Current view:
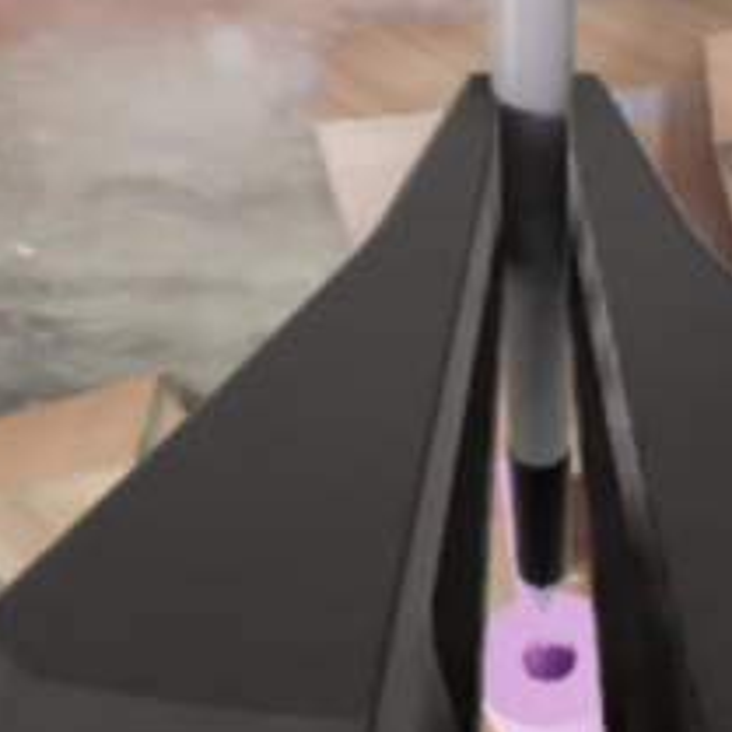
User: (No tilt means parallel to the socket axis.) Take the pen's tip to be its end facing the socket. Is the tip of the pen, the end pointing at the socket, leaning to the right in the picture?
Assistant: No
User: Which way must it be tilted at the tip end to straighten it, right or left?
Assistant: right
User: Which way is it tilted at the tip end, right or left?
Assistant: left
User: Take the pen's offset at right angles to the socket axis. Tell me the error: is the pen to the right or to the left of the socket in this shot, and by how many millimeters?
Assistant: To the right, 1.5 millimeters
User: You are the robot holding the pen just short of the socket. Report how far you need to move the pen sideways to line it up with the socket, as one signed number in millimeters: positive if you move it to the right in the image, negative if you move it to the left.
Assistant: -1.5 mm
